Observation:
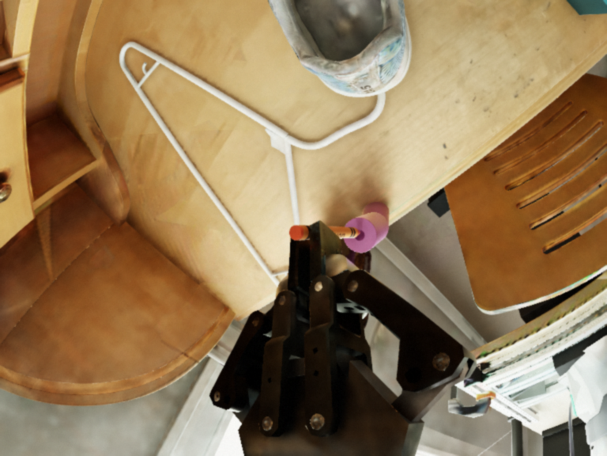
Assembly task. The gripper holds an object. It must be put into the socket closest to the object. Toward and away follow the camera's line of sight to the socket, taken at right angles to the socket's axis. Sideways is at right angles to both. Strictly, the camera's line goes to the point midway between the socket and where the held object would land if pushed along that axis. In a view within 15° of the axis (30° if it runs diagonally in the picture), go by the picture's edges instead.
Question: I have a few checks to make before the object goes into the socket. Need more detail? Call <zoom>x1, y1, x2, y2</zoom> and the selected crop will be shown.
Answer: <zoom>300, 170, 400, 270</zoom>
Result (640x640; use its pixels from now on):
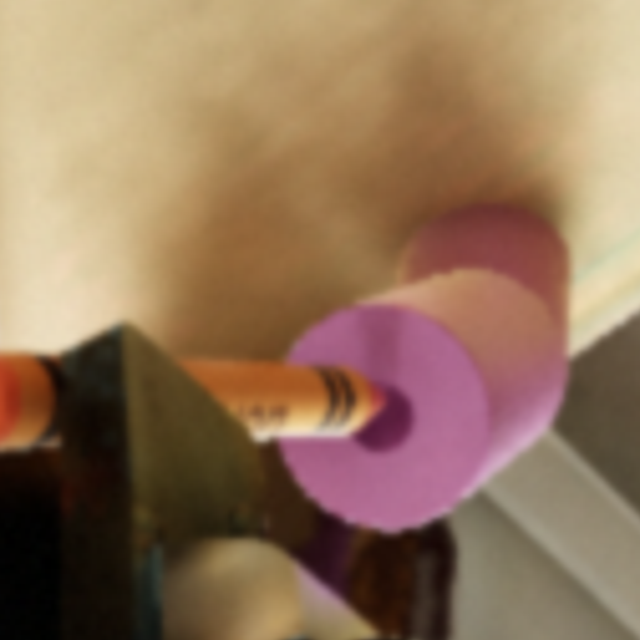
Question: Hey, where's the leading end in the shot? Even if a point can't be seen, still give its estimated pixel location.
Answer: (373, 399)
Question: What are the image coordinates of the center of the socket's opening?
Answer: (380, 417)
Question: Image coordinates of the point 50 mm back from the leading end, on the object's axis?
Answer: (189, 399)
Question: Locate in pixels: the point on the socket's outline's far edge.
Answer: (350, 433)
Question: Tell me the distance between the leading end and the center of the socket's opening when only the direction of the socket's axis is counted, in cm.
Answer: 0.2 cm
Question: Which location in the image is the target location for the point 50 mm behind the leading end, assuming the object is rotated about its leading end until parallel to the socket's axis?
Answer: (220, 478)
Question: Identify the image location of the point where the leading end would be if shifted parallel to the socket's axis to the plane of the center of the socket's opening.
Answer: (378, 396)
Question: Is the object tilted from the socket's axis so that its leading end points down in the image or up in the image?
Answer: down
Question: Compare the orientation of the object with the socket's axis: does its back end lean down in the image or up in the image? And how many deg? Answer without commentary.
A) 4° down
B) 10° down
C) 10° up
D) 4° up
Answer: C
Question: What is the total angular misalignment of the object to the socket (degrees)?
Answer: 10°
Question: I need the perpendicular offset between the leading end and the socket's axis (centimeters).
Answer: 0.3 cm
